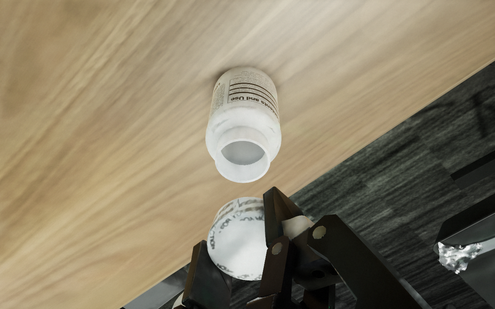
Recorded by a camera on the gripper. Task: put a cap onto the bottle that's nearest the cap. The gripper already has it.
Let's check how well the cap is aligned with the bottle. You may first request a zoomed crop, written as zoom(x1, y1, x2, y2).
zoom(160, 80, 350, 270)
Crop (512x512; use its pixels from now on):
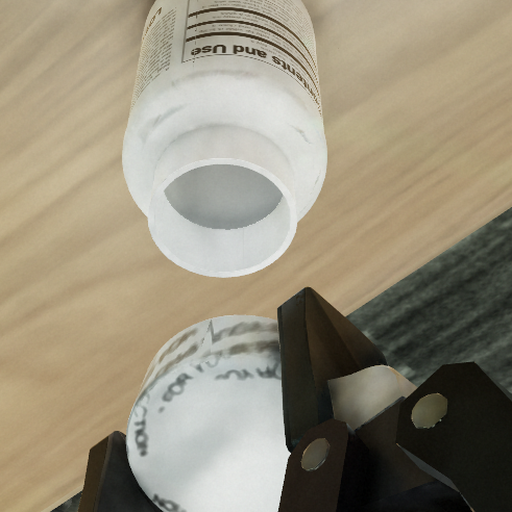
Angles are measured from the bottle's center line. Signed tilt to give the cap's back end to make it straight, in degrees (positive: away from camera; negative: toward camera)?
+12°
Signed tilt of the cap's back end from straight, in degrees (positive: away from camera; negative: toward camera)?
-12°
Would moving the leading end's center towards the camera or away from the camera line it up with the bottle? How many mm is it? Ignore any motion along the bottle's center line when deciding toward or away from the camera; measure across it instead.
15 mm towards
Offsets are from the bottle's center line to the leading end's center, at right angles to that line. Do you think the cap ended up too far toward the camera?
No
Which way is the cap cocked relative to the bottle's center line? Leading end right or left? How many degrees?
6 degrees right
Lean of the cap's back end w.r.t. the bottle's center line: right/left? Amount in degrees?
6 degrees left
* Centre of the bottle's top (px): (222, 220)
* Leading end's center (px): (247, 400)
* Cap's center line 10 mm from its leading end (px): (241, 432)
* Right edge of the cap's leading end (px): (351, 408)
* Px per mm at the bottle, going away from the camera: 3.8
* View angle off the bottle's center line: 37 degrees
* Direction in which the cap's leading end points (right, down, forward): [0.11, -0.40, 0.91]
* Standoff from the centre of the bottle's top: 36 mm
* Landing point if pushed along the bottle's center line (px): (247, 276)
